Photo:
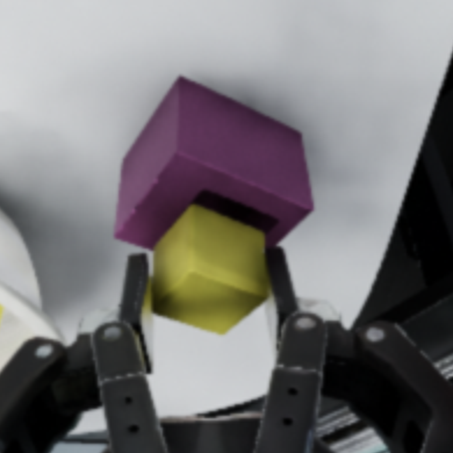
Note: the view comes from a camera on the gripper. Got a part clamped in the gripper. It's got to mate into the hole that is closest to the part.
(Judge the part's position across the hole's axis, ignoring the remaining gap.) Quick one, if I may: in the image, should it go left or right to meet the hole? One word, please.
right

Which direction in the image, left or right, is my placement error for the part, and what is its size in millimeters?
Left, 4.1 mm

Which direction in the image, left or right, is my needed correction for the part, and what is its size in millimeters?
Right, 4.1 mm

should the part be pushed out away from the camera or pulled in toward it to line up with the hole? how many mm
pulled in toward the camera, 3.4 mm

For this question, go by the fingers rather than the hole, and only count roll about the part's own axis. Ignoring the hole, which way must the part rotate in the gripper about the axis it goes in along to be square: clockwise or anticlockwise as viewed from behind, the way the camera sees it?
anticlockwise

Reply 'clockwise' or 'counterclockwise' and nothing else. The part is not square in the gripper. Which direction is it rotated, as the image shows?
clockwise
